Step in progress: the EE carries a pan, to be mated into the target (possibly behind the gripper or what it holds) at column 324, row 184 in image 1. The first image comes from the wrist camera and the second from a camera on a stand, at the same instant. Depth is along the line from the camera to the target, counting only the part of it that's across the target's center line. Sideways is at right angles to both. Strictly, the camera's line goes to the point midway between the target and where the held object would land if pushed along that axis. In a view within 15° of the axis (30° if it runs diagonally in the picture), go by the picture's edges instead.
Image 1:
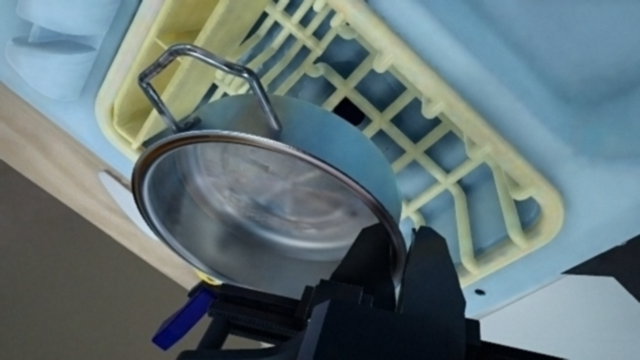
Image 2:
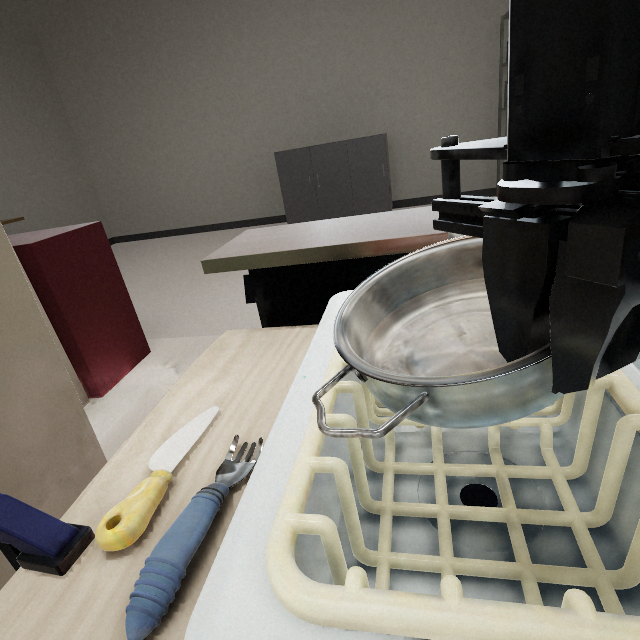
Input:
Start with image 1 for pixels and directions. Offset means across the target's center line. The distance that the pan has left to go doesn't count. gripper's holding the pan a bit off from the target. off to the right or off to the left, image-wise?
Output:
to the left
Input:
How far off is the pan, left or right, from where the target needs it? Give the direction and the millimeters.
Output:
13.8 mm left
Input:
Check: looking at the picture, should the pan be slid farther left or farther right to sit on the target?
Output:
Farther right
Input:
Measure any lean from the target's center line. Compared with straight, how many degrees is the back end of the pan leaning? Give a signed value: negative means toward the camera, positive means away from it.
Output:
+14°
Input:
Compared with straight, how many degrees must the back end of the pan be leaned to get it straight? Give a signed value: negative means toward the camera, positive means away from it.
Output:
-14°
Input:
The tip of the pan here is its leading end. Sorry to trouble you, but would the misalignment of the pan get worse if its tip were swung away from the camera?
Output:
No
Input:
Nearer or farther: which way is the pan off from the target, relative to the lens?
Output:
Nearer
